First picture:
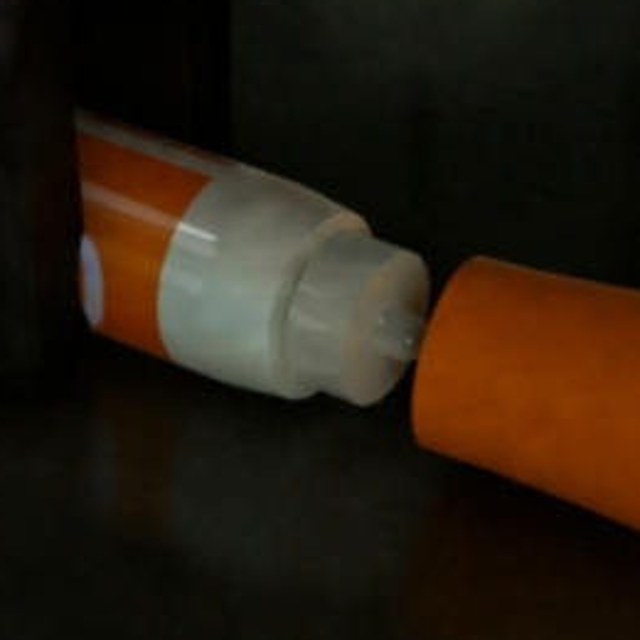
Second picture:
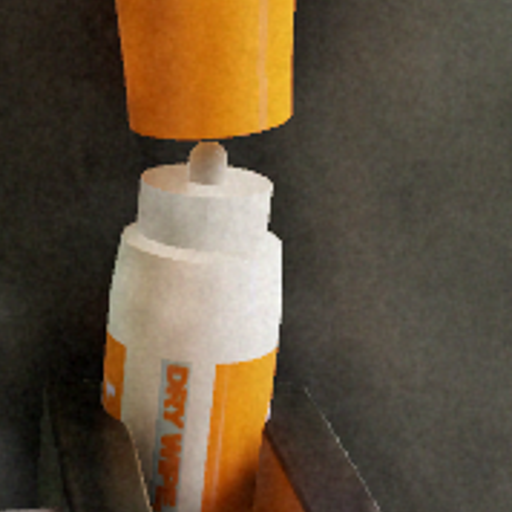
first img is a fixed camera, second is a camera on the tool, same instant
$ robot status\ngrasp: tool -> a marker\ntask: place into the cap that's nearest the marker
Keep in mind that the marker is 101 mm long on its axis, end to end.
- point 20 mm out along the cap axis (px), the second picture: (217, 311)
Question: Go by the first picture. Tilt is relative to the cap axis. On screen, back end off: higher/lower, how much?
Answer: Higher, 4°
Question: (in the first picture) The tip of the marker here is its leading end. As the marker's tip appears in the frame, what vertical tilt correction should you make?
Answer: Tip tilted up
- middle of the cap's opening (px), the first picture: (454, 353)
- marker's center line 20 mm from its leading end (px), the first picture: (222, 268)
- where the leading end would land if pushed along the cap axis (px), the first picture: (454, 352)
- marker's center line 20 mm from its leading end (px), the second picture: (191, 332)
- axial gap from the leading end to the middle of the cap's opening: 2 mm
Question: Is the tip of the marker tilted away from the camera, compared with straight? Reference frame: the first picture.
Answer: No
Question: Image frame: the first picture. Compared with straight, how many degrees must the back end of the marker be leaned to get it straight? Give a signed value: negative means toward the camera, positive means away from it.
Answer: -7°
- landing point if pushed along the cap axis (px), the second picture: (209, 119)
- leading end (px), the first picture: (428, 345)
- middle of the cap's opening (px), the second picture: (209, 118)
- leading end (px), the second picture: (210, 141)
